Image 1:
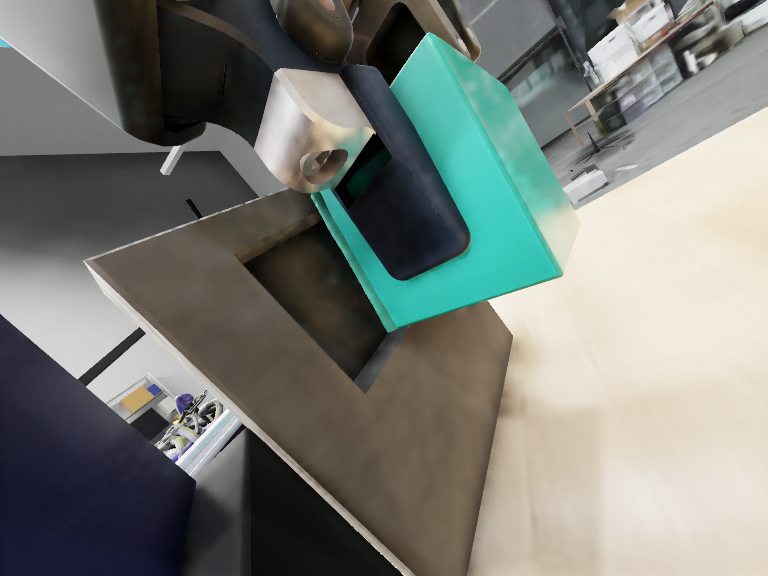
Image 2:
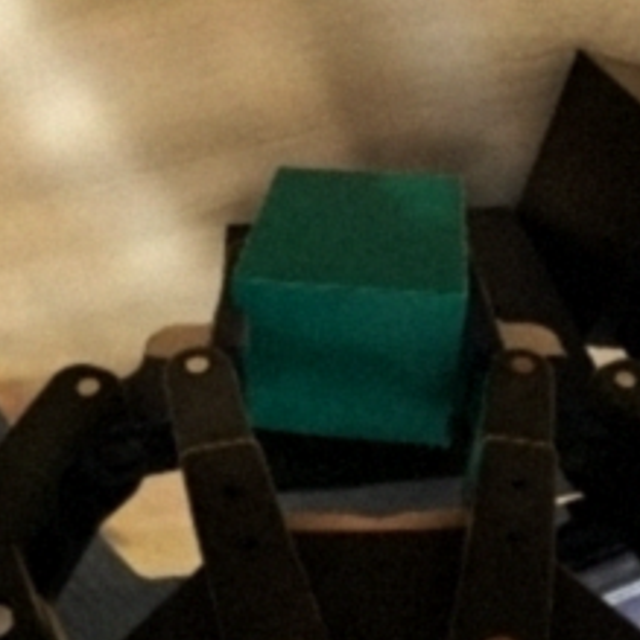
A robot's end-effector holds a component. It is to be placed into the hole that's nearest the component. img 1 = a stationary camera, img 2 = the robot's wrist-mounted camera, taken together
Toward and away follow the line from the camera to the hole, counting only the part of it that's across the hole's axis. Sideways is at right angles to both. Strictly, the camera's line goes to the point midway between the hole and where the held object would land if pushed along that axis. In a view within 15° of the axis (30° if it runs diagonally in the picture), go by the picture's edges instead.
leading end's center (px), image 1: (393, 247)
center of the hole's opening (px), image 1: (358, 278)
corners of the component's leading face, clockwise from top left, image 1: (308, 200), (399, 187), (451, 279), (384, 334)
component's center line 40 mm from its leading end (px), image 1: (502, 171)
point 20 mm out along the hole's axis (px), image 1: (403, 248)
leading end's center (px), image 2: (358, 373)
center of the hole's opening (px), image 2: (436, 371)
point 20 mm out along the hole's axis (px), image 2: (443, 313)
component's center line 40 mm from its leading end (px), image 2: (361, 244)
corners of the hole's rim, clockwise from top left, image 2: (334, 320), (500, 305), (551, 427), (353, 452)
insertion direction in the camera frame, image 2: [0.02, 0.87, 0.50]
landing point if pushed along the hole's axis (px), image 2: (358, 378)
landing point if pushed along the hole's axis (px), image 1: (390, 249)
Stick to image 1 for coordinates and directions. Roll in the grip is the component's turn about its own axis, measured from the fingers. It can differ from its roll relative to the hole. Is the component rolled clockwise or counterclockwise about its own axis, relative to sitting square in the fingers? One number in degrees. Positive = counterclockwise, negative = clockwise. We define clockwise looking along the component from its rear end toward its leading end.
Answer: -9
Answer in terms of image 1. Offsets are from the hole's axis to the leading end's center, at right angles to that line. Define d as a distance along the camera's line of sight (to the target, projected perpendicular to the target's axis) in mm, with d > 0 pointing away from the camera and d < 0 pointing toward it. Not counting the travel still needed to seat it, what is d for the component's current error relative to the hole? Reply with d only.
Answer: 20
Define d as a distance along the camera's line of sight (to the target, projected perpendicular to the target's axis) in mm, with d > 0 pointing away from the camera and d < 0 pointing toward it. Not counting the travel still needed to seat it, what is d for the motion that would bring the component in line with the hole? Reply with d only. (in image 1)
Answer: -20
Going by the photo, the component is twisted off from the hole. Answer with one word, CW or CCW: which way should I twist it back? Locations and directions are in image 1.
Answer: CCW
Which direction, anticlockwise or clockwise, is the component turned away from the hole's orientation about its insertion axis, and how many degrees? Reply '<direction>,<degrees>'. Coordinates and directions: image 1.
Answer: clockwise,13
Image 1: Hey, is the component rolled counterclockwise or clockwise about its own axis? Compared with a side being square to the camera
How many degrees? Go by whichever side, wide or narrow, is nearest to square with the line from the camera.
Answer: clockwise, 8°
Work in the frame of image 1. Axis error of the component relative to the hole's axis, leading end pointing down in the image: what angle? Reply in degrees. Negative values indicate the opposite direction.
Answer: 0
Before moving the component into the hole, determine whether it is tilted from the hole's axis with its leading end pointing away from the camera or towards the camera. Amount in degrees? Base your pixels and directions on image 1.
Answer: away, 1°
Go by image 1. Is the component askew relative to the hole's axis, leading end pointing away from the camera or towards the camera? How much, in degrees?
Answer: away, 1°
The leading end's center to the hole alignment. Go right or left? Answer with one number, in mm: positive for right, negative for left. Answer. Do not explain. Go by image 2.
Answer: 20
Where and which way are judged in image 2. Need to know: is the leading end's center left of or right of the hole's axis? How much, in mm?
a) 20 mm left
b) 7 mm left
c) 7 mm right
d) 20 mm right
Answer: a
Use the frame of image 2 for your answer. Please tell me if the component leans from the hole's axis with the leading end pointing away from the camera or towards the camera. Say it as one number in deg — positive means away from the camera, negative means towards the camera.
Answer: 0
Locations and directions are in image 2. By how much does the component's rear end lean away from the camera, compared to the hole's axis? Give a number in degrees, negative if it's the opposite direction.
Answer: 0
